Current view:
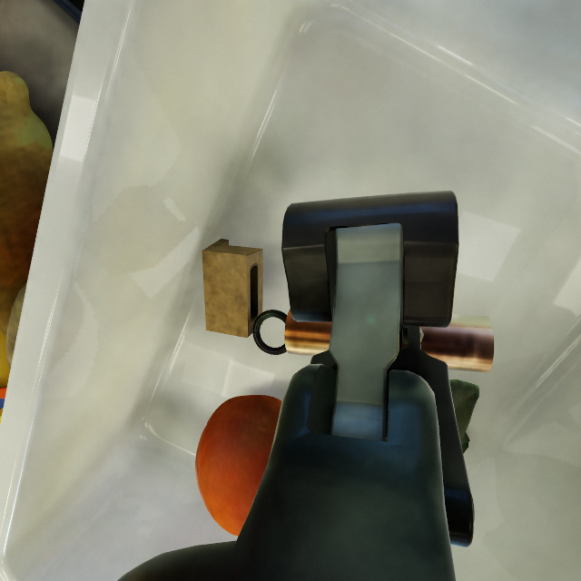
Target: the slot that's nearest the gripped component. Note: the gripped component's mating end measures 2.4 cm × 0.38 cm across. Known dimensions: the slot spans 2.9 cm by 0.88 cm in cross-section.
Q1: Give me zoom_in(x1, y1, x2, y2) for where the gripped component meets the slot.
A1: zoom_in(160, 210, 400, 450)
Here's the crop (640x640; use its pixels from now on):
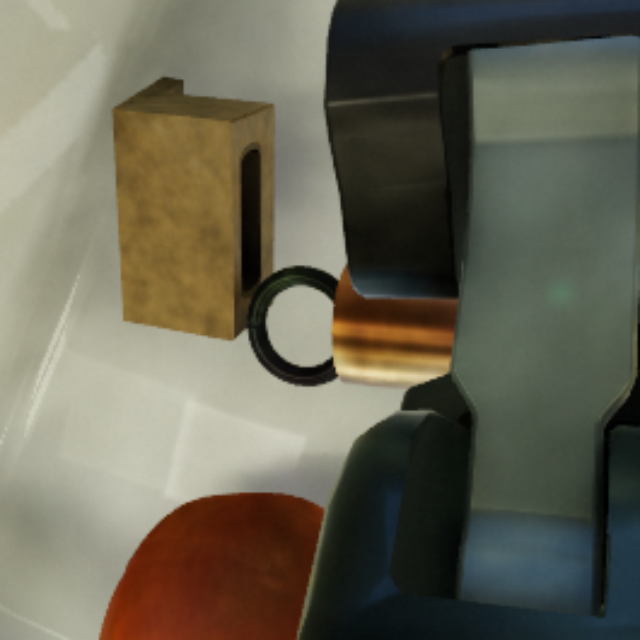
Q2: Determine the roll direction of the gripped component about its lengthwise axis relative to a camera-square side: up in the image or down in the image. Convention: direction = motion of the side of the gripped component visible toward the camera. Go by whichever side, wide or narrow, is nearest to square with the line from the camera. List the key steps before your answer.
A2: Across its leading end, its midline runs from [247, 294] to [247, 349]
Square to the camera, that would run from [249, 294] to [244, 350]
So it's rolled about 13° down in the image
Answer: Down
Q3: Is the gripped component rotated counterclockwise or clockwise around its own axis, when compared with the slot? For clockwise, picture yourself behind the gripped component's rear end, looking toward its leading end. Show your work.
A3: Across its leading end, its midline runs from [247, 294] to [247, 349]
Matched to the slot, that would run from [244, 296] to [249, 347]
So it's rolled about 11° clockwise
Answer: Clockwise
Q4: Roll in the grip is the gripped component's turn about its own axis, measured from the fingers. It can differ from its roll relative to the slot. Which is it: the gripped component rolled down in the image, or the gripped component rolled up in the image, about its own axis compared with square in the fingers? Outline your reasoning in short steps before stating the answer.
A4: Across its leading end, its midline runs from [247, 294] to [247, 349]
Square in the fingers, that would run from [244, 296] to [250, 347]
So it's rolled about 14° up in the image
Answer: Up
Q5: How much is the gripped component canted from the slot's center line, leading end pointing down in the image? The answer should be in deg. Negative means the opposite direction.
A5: 5
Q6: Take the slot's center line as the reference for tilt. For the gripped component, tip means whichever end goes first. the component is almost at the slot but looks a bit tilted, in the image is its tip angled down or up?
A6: its tip is angled down.
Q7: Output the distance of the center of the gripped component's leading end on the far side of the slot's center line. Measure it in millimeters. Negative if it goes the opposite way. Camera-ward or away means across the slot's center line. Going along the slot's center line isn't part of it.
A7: 4.4
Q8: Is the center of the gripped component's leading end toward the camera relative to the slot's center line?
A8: No
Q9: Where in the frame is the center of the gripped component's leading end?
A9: [247, 322]
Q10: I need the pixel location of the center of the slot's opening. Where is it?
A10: [251, 221]
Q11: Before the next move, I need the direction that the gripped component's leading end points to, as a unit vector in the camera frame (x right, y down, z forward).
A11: [-0.95, -0.03, 0.31]
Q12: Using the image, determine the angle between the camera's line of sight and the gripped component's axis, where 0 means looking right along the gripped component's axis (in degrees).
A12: 66°
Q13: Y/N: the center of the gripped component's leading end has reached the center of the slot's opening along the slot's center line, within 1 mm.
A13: Yes
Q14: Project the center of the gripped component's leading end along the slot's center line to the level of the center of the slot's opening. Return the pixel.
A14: [243, 321]
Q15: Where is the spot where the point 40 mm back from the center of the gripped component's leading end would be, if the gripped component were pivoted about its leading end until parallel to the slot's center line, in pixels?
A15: [442, 357]
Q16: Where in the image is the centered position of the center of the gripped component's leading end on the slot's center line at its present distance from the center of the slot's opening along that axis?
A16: [255, 221]
